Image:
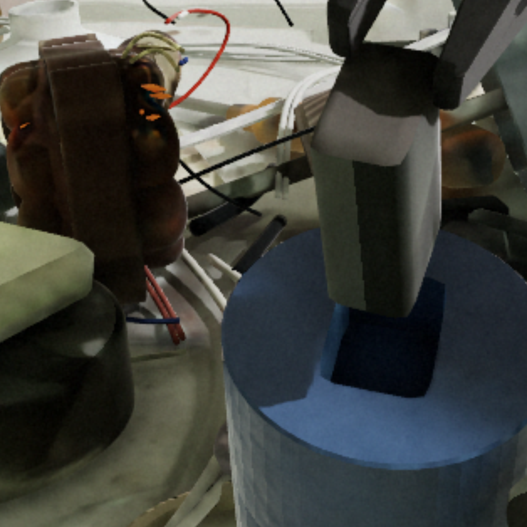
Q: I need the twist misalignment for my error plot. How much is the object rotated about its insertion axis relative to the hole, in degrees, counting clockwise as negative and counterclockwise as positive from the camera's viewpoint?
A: -6°

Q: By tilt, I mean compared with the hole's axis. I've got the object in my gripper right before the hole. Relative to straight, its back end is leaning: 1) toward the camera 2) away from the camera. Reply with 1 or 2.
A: 1

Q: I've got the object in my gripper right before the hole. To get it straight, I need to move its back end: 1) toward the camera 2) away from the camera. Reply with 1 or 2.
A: 2

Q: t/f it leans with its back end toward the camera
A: true

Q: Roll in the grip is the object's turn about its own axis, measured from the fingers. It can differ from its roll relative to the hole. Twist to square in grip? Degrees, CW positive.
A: +5°

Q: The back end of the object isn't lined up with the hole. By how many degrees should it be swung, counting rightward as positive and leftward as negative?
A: +3°

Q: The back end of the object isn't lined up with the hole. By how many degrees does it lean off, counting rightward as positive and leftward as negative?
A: -3°
